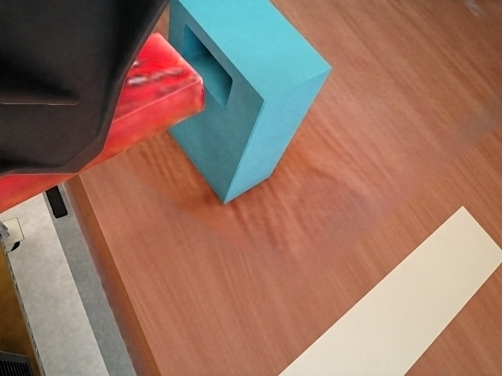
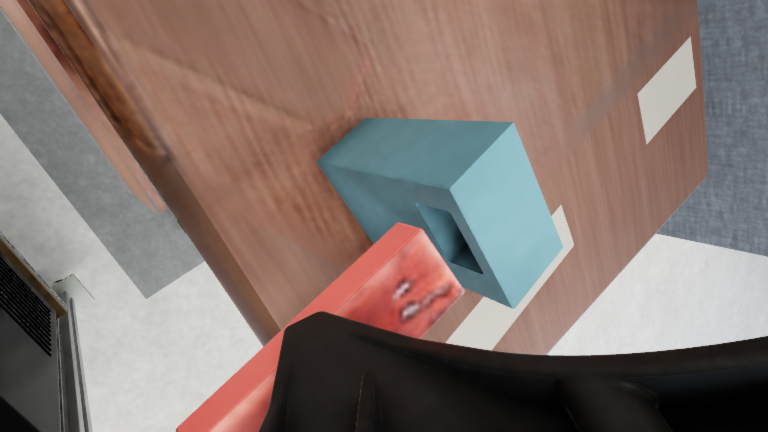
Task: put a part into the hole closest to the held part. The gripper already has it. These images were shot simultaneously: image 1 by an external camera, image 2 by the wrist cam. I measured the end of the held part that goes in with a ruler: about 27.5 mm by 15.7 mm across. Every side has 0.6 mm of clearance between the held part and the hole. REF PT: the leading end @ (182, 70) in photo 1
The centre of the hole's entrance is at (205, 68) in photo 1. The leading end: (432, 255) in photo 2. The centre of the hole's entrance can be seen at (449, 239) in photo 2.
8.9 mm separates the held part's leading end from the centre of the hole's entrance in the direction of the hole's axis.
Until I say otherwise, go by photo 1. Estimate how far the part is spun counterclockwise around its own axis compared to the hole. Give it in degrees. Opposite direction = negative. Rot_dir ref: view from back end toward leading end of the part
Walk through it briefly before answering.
Across its leading end, its midline runs from (161, 48) to (205, 94)
Matched to the hole, that would run from (161, 44) to (205, 98)
So it's rolled about 8° counterclockwise
Answer: 8
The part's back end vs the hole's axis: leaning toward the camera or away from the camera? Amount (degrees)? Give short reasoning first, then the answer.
If it were straight, the part would be seen about 65° from end-on
It's seen about 69° from end-on
Its back end leans 69 - 65 = 4° away from the camera, so its leading end points toward the camera
Answer: 4° away
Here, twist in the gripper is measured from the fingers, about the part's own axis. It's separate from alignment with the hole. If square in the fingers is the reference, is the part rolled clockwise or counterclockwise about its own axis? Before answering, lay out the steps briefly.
Across its leading end, its midline runs from (161, 48) to (205, 94)
Square in the fingers, that would run from (161, 42) to (205, 99)
So it's rolled about 11° counterclockwise
Answer: counterclockwise
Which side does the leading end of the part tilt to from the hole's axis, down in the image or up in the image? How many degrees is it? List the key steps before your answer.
Leading end at (182, 70)
20 mm back along its center line: (130, 94)
If it were straight, that would be at (130, 91)
The difference has a component of 2.7 px down in the image
At about 3.25 px/mm, that's 2.7 / 3.25 = 0.8 mm
Its back end leans asin(0.8 / 20) = 2° that way, so its leading end points up in the image
Answer: 2° up
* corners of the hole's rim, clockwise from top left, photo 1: (185, 22), (233, 79), (225, 111), (181, 58)
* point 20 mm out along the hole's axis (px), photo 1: (157, 87)
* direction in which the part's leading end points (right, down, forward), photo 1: [0.78, -0.50, 0.37]
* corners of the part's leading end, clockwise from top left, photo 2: (398, 219), (423, 227), (468, 291), (440, 279)
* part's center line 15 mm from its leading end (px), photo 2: (399, 288)
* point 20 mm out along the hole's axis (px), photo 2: (409, 282)
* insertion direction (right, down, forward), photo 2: [0.67, -0.67, 0.33]
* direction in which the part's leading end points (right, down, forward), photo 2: [0.71, -0.65, 0.27]
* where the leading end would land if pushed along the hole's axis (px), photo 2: (450, 236)
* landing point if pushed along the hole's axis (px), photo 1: (203, 62)
